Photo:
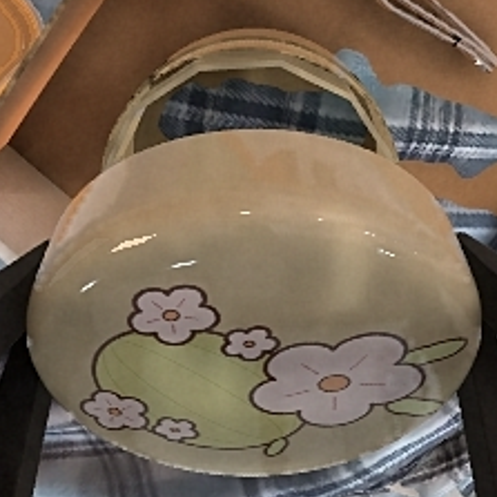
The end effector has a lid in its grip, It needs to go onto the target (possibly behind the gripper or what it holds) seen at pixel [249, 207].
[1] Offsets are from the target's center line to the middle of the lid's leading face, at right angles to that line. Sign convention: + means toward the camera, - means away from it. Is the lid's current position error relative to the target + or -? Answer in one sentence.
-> The error is -.
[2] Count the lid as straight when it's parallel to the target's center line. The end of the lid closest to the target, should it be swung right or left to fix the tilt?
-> It should be swung right.
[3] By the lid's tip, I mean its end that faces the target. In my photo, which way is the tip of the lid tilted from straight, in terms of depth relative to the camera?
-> Toward the camera
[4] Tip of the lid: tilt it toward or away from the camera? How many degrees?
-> Away, 15°
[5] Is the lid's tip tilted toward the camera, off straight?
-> Yes.
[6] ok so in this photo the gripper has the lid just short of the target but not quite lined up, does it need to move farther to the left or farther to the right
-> farther to the left
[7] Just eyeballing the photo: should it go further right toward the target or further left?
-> It should go further left.
